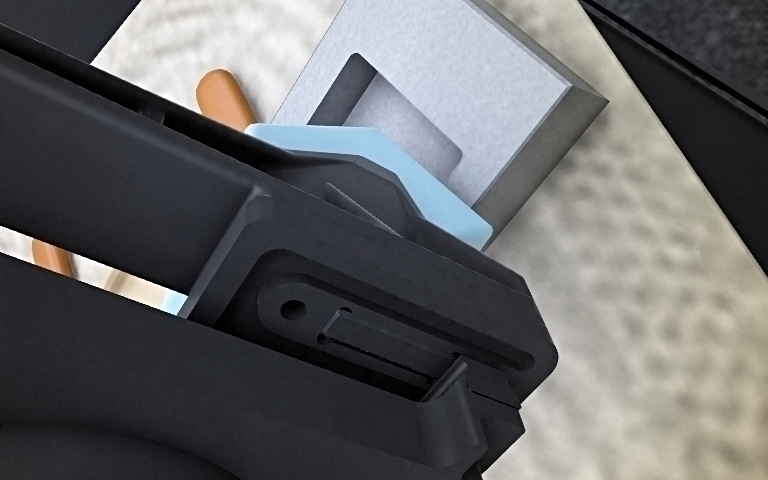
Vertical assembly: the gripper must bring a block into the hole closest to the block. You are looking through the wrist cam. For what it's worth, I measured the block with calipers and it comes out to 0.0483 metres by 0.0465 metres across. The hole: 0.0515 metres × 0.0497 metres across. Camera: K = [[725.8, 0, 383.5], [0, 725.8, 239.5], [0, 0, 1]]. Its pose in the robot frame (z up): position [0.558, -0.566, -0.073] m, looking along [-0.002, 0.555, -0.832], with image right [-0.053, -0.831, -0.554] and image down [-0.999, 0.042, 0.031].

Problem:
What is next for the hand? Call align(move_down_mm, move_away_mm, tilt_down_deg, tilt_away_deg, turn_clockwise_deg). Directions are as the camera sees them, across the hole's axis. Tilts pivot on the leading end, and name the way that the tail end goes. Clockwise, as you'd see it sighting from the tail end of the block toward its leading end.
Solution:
align(-21.7, 14.0, -4, 2, 2)
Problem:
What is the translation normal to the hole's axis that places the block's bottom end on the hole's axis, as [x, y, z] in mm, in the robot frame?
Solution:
[22.9, 11.9, 0.0]
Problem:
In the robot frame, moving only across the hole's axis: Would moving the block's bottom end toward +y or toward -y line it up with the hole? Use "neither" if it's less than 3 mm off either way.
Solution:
+y
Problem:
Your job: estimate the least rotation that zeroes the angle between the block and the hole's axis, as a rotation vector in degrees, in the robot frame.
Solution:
[-2, 5, 0]
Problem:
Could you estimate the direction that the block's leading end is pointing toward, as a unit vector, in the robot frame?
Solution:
[0.08, 0.03, -1.00]
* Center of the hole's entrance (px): [362, 164]
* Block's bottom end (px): [393, 237]
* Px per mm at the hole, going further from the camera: 2.6
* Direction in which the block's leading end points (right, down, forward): [0.52, -0.11, 0.85]
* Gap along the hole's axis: 0.0030 m
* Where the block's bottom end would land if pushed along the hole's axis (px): [398, 236]
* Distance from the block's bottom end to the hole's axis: 0.0258 m
